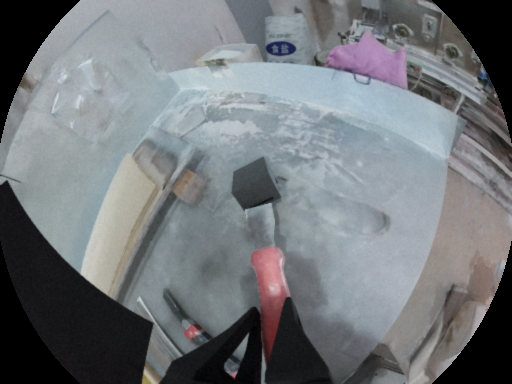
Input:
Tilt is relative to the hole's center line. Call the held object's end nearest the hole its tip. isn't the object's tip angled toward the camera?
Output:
yes
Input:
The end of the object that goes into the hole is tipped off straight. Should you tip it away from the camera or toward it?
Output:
away
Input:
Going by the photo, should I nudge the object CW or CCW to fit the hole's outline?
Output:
Nudge it 11° CCW.
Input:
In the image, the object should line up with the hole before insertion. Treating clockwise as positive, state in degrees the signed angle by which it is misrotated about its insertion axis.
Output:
+11°
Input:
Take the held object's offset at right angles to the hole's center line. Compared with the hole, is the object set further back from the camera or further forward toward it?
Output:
Further forward
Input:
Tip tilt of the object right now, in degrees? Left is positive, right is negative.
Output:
+2°
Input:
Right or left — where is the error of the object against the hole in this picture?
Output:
Left
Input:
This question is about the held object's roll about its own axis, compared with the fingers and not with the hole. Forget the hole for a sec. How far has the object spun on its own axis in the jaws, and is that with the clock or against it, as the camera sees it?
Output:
9 degrees with the clock
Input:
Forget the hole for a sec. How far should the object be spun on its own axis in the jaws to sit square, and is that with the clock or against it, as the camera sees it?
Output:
9 degrees against the clock
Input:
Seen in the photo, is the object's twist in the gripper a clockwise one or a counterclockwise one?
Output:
It's a clockwise twist.
